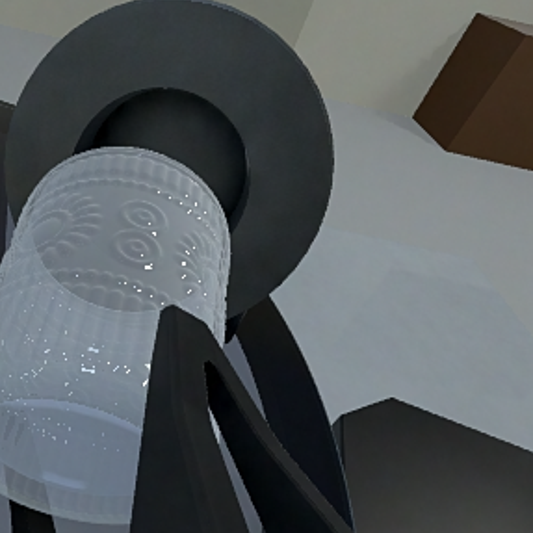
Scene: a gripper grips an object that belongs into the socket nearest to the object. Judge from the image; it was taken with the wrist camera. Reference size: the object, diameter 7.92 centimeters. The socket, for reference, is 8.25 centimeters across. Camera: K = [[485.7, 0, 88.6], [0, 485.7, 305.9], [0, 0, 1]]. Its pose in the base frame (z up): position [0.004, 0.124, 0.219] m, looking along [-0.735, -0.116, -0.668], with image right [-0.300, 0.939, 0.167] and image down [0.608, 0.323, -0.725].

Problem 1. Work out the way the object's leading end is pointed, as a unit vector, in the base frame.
[-0.99, -0.12, 0.05]

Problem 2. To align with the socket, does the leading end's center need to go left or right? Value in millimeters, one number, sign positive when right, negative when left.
6

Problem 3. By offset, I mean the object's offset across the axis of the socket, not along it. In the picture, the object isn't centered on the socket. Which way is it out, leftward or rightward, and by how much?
Leftward, 6 mm

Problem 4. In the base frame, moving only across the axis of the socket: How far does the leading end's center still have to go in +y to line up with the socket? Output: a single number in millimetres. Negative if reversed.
2

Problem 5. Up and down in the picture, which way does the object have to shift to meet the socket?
Up

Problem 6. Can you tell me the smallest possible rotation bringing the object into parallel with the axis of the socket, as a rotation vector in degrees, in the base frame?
[2, -18, -7]

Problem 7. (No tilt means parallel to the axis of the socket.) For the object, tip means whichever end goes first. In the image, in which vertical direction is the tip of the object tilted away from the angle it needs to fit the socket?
Up

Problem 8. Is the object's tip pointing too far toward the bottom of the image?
No

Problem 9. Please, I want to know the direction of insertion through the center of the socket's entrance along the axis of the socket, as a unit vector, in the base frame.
[-0.96, 0.00, -0.27]
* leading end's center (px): [123, 241]
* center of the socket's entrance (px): [155, 186]
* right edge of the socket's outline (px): [249, 190]
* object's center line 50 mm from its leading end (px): [101, 334]
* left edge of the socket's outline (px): [68, 182]
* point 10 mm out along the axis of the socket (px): [152, 189]
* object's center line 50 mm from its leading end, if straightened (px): [93, 288]
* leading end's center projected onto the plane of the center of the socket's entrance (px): [141, 214]
